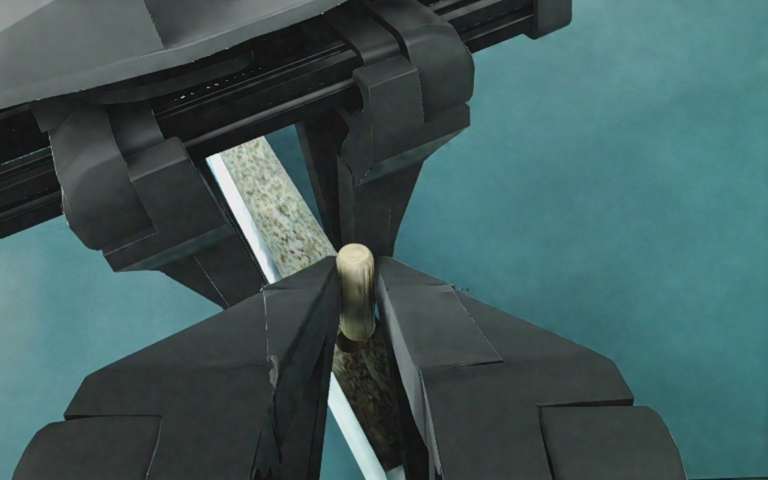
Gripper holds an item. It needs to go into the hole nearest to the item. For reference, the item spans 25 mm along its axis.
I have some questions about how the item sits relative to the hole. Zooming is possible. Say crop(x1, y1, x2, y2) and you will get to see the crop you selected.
crop(260, 200, 440, 380)
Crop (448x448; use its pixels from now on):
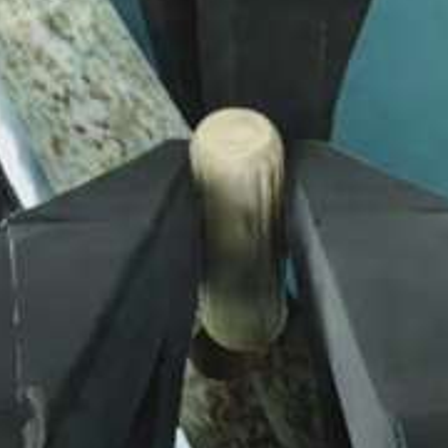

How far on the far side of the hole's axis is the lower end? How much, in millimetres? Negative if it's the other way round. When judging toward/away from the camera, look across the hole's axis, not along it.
0.1

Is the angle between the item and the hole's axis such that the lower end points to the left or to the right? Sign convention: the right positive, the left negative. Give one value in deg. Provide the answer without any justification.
-8.6

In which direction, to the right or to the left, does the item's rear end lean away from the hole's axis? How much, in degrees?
8.6° right

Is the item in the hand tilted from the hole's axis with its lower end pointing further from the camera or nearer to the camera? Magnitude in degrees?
2.3° nearer

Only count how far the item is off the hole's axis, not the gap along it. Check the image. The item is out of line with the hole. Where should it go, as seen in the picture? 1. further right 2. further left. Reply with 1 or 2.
2

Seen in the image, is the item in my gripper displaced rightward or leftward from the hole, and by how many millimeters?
Rightward, 1.7 mm
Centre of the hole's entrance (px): [229, 344]
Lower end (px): [244, 328]
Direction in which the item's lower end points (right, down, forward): [0.01, 0.77, 0.64]
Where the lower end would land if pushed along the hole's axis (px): [247, 338]
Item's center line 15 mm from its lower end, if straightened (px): [215, 222]
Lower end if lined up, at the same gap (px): [227, 334]
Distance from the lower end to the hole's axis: 1.7 mm
